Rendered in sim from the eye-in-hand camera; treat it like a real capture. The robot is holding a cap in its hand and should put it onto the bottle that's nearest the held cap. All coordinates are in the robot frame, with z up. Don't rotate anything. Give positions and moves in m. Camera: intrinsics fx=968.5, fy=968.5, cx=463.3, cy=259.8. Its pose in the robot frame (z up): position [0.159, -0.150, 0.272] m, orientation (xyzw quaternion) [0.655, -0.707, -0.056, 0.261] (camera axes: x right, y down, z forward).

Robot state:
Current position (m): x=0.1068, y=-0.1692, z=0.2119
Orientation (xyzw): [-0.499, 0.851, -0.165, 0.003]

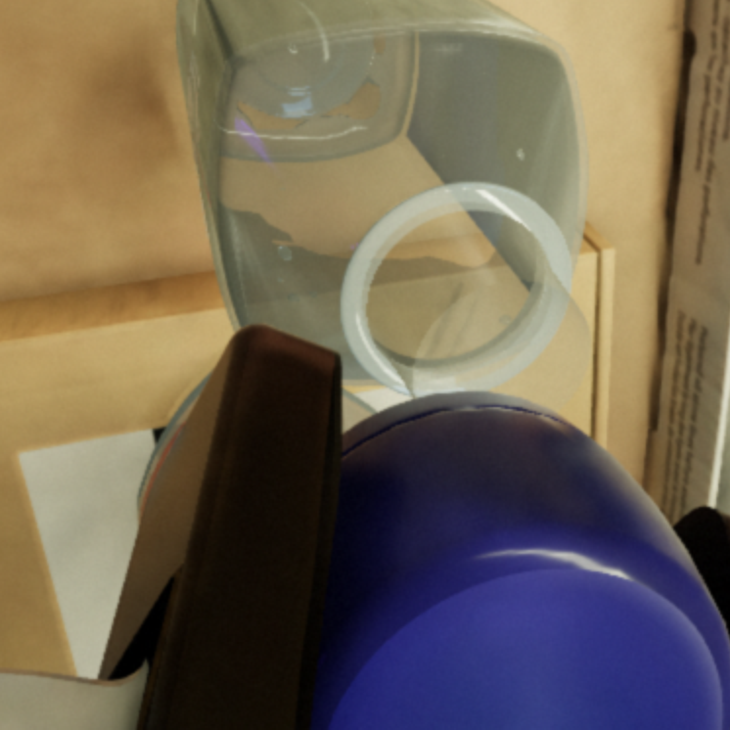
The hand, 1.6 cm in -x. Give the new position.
x=0.0908, y=-0.1692, z=0.2119
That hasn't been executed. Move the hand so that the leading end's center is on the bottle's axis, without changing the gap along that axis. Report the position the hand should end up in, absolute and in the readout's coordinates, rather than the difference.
x=0.1000, y=-0.1866, z=0.2119
